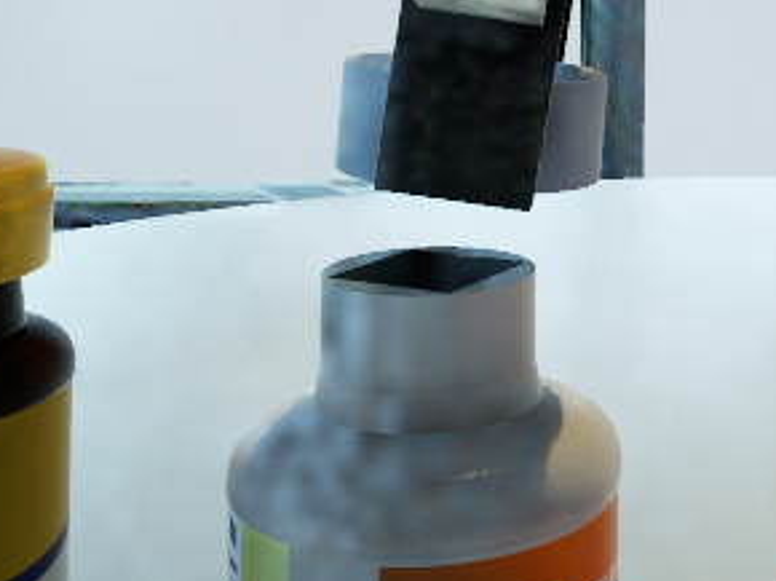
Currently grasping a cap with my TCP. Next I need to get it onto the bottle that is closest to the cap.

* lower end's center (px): (468, 169)
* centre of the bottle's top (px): (429, 269)
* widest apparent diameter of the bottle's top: 216 px
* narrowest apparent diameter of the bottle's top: 49 px
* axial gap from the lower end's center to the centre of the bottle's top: 13.6 mm
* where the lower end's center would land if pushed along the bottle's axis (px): (468, 261)
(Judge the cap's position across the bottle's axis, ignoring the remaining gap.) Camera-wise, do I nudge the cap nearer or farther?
nearer
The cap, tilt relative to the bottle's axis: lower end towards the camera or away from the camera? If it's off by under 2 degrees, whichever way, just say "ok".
ok
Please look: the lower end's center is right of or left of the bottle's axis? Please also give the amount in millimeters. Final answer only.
right, 5.7 mm
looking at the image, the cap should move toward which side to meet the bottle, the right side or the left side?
the left side
